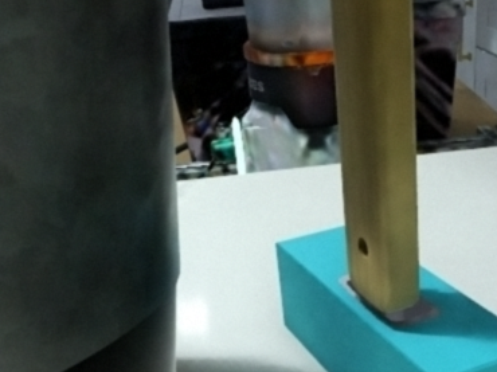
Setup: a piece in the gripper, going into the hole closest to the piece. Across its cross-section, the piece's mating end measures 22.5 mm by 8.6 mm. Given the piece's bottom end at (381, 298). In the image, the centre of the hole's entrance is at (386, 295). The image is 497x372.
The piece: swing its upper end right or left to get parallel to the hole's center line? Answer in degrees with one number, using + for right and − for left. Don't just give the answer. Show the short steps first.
Lower end at (381, 298)
50 mm back along its center line: (369, 82)
If it were straight, that would be at (374, 82)
The difference has a component of 4.6 px left
At about 4.91 px/mm, that's 4.6 / 4.91 = 0.9 mm
Its upper end leans asin(0.9 / 50) = 1° that way, so its lower end points right
=> +1
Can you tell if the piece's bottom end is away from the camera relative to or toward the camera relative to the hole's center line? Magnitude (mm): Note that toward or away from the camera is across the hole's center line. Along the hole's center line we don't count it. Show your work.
Lower end at (381, 298), hole at (386, 295)
Gap along the axis ≈ 2.5 mm
Pushed straight in, it lands at (381, 307)
Its miss has a component of 11.7 px toward the camera
Scale that way ≈ 1.96 px/mm
Offset = 11.7 / 1.96 = 6.0 mm
=> 6.0 mm toward
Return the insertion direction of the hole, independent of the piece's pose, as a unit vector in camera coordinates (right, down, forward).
[0.07, 0.88, 0.48]
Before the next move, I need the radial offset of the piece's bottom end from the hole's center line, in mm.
6.1
